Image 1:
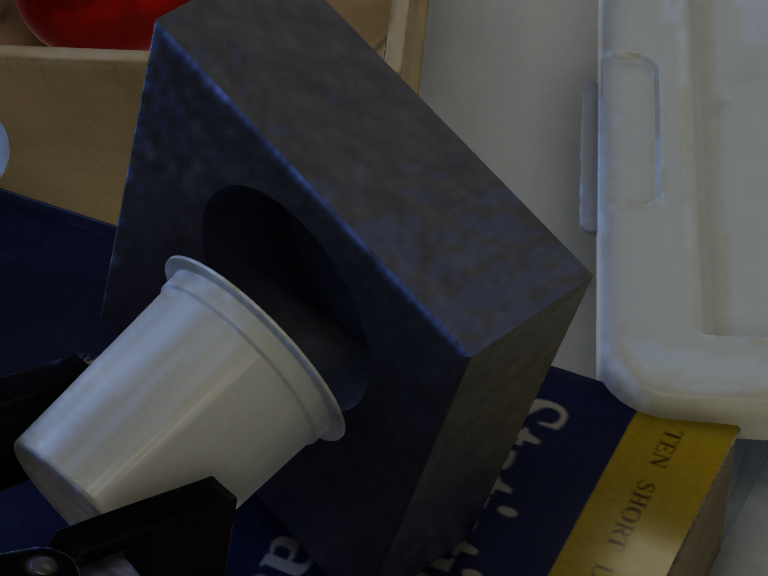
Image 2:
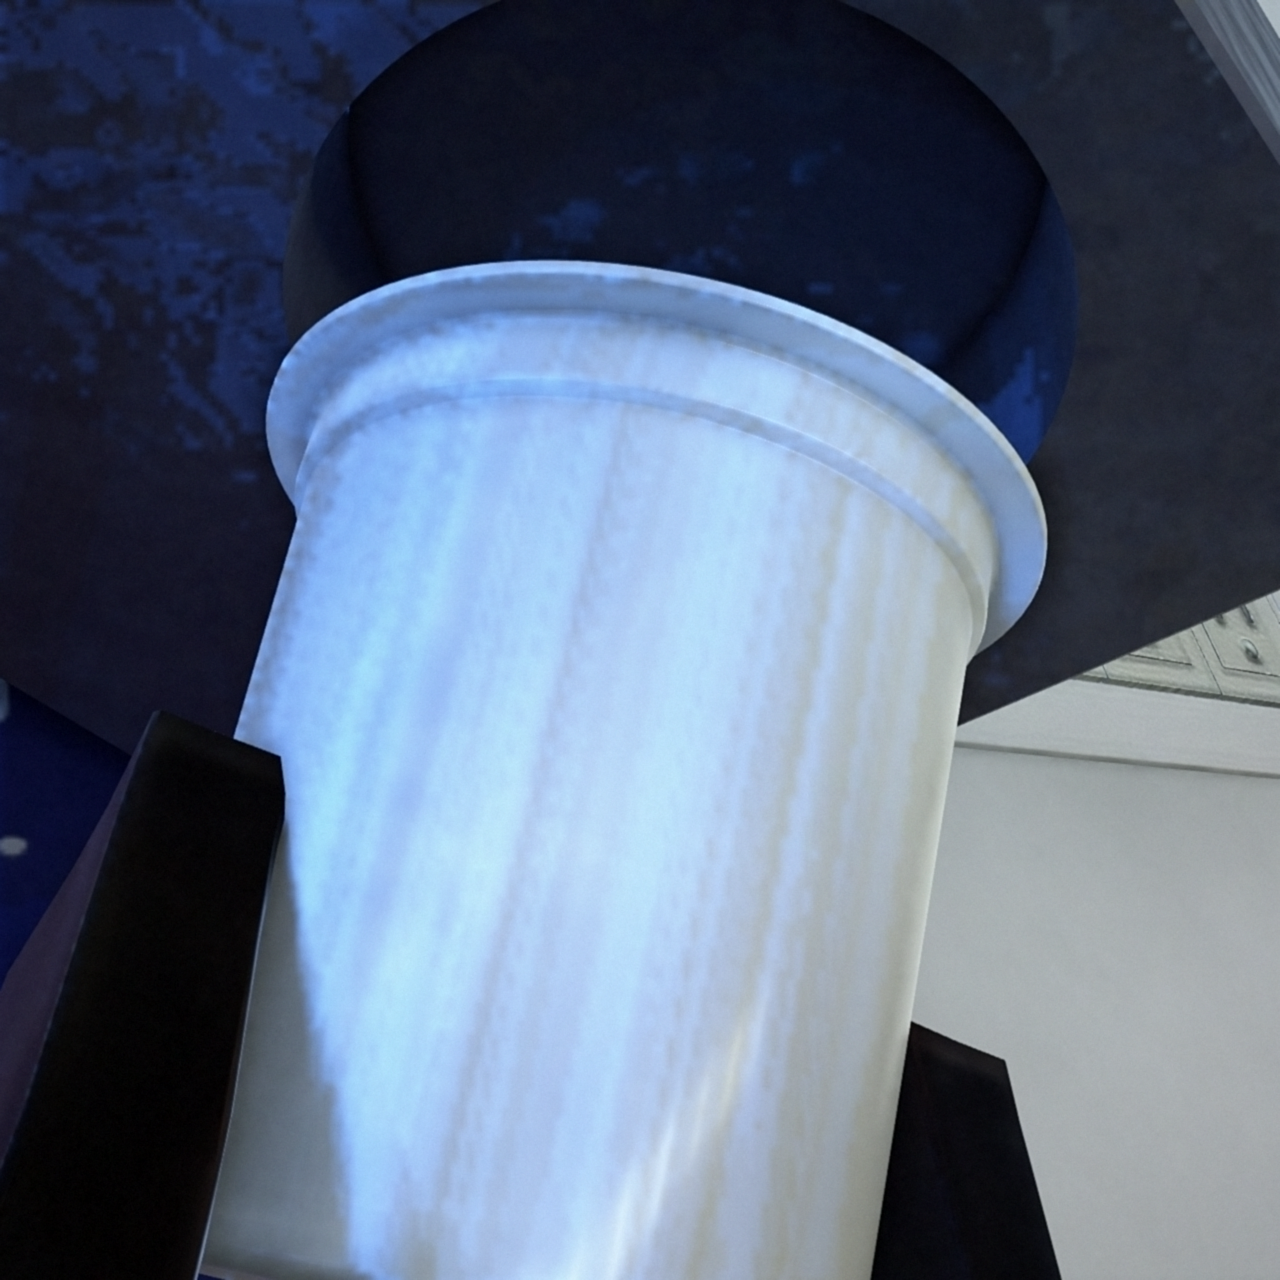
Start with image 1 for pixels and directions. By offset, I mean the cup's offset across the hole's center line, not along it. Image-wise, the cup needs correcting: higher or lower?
Higher
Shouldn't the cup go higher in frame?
Yes
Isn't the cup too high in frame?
No
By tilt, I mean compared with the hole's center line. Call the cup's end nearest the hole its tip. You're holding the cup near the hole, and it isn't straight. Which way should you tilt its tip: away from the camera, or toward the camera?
away
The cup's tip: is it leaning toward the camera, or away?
toward
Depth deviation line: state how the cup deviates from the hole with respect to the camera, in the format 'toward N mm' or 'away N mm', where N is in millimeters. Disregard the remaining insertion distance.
away 2.6 mm
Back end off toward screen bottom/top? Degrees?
Toward screen bottom, 12°
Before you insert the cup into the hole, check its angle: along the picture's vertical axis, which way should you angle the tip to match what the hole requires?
Down
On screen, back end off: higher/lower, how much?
Lower, 12°
